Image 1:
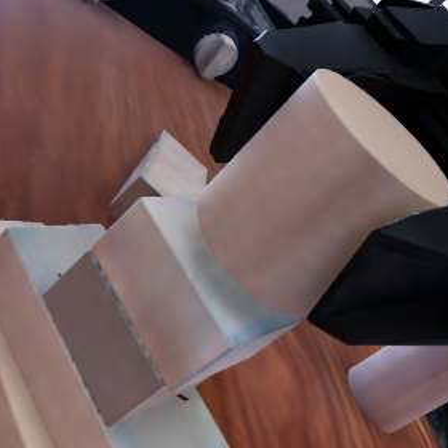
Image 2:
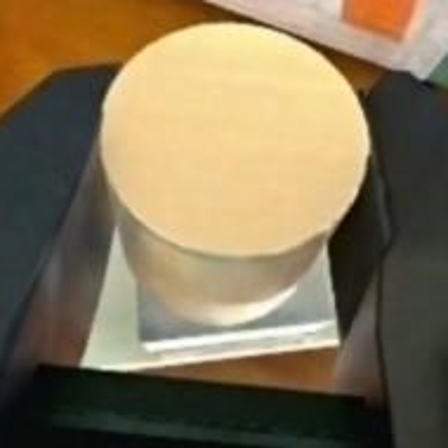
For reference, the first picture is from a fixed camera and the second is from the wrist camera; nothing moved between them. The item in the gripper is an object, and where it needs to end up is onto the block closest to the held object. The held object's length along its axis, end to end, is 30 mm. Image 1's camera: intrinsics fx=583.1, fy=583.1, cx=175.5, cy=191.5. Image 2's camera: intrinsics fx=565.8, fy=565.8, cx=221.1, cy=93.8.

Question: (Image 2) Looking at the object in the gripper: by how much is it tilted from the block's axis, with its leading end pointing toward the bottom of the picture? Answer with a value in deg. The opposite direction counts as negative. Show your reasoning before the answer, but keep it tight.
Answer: Leading end at [218, 223]
20 mm back along its center line: [228, 164]
If it were straight, that would be at [226, 178]
The difference has a component of 14.3 px toward the top of the picture
At about 7.69 px/mm, that's 14.3 / 7.69 = 1.9 mm
Its rear end leans asin(1.9 / 20) = 5° that way, so its leading end points toward the bottom of the picture
So: 5
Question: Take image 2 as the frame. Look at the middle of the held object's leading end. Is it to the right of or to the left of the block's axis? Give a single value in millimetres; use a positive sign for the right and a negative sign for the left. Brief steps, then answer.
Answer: Leading end at [218, 223], block at [228, 236]
Gap along the axis ≈ 7.3 mm
Pushed straight on, it lands at [215, 236]
Its miss has a component of 12.6 px to the left
Scale that way ≈ 6.08 px/mm
Offset = 12.6 / 6.08 = 2.1 mm
So: -2.1
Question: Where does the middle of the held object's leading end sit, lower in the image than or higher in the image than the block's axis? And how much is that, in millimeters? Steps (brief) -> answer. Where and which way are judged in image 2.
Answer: Leading end at [218, 223], block at [228, 236]
Gap along the axis ≈ 7.3 mm
Pushed straight on, it lands at [215, 236]
Its miss has a component of 0.1 px toward the top of the picture
Scale that way ≈ 6.08 px/mm
Offset = 0.1 / 6.08 = 0.0 mm
So: 0.0 mm
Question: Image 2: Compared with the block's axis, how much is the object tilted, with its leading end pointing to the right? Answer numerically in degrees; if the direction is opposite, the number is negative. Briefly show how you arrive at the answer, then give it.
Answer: Leading end at [218, 223]
20 mm back along its center line: [228, 164]
If it were straight, that would be at [226, 178]
The difference has a component of 2.3 px to the right
At about 8.13 px/mm, that's 2.3 / 8.13 = 0.3 mm
Its rear end leans asin(0.3 / 20) = 1° that way, so its leading end points to the left
So: -1
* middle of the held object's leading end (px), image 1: [260, 247]
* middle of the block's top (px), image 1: [227, 261]
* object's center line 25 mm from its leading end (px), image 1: [363, 154]
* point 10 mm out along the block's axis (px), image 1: [265, 229]
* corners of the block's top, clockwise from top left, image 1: [139, 195], [223, 198], [305, 319], [233, 348]
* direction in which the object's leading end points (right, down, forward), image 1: [-0.59, 0.64, 0.49]
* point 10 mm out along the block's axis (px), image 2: [232, 219]
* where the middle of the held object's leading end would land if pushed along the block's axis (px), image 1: [232, 270]
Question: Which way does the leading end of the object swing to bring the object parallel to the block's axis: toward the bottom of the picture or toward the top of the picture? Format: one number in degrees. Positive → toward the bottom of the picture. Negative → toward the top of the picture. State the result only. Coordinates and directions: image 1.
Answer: -3
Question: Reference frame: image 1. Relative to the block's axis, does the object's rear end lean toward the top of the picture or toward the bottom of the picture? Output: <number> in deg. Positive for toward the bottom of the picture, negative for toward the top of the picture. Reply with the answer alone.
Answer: -3
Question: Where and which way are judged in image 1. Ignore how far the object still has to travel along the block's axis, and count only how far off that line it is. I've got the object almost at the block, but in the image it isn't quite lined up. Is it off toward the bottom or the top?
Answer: bottom
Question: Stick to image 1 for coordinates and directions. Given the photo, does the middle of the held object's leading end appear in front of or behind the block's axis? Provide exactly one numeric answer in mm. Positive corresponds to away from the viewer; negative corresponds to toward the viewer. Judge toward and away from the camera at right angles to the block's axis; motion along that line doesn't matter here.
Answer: -0.7
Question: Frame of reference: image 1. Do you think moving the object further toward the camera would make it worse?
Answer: Yes
